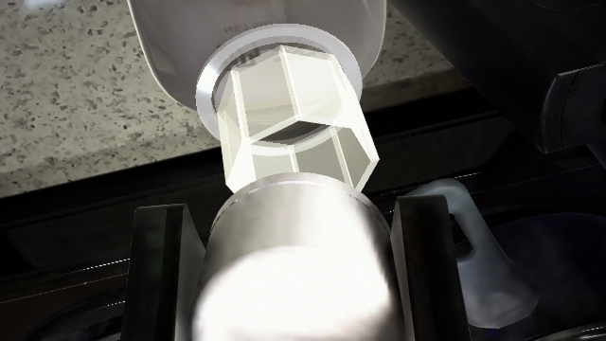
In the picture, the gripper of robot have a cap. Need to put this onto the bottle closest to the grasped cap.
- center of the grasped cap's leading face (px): (301, 252)
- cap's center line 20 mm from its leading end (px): (297, 330)
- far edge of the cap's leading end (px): (314, 325)
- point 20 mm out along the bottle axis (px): (328, 268)
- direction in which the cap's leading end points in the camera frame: [0.02, -0.44, 0.90]
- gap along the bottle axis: 10 mm
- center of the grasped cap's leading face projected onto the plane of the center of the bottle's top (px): (291, 209)
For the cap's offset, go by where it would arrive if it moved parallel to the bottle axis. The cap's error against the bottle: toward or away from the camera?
Away
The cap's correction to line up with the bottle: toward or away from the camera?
Toward
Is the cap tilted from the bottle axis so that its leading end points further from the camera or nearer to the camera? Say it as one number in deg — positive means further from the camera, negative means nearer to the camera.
+21.9
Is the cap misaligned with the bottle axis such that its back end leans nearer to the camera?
yes
